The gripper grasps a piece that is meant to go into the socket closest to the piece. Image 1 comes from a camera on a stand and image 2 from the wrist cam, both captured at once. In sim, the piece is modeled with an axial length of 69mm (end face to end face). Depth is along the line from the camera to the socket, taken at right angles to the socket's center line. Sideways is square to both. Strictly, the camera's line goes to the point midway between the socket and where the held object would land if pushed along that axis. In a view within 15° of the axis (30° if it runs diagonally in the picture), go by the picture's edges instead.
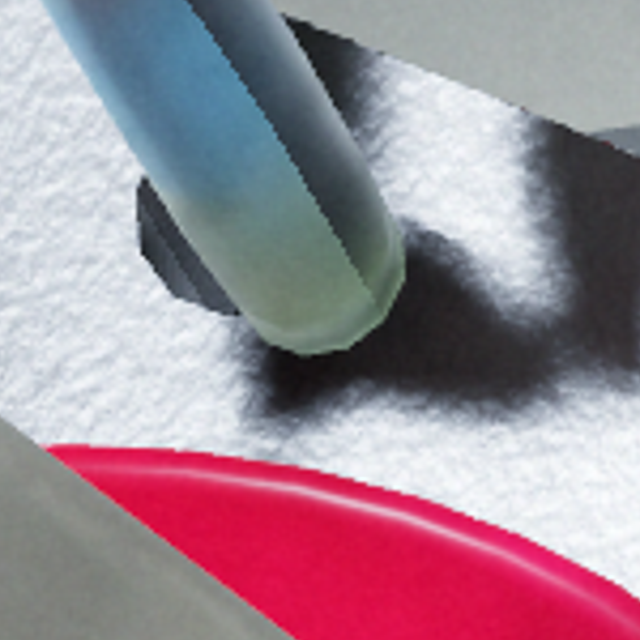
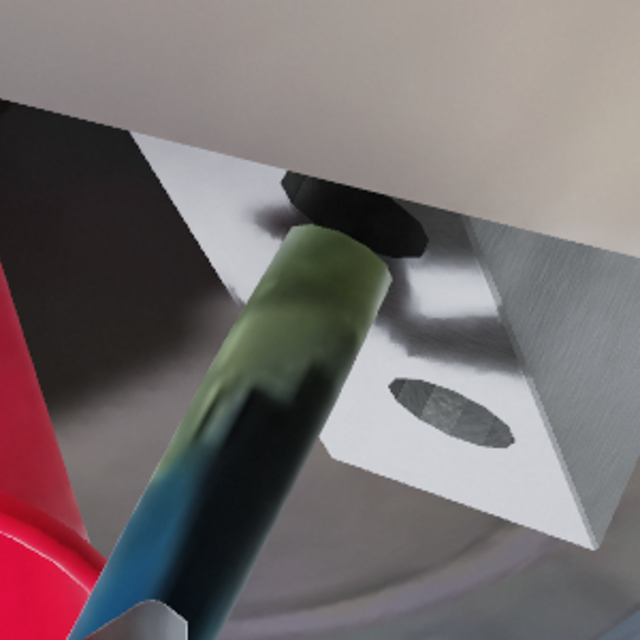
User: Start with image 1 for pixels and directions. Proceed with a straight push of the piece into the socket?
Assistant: Not yet. Tilt the piece's tail end 4° closer to the camera, pivoting on its leading end. Shift the piece 1.5 mm left and 6.1 mm farther from the camera. Then slide it straight in.
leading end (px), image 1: (322, 273)
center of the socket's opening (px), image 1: (249, 203)
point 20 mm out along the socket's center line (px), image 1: (184, 91)
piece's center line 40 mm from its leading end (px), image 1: (161, 12)
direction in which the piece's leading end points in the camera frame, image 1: [0.21, 0.35, 0.91]
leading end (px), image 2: (338, 257)
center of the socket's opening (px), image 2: (354, 213)
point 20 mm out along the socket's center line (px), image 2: (244, 427)
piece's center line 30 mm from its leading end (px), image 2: (176, 570)
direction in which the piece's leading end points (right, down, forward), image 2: [0.44, -0.81, 0.39]
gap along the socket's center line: 1.5 mm
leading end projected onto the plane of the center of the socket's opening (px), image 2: (346, 242)
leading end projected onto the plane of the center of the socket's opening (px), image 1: (326, 281)
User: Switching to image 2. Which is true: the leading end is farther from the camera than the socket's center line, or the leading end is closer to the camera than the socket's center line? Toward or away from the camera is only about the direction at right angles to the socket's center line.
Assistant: farther
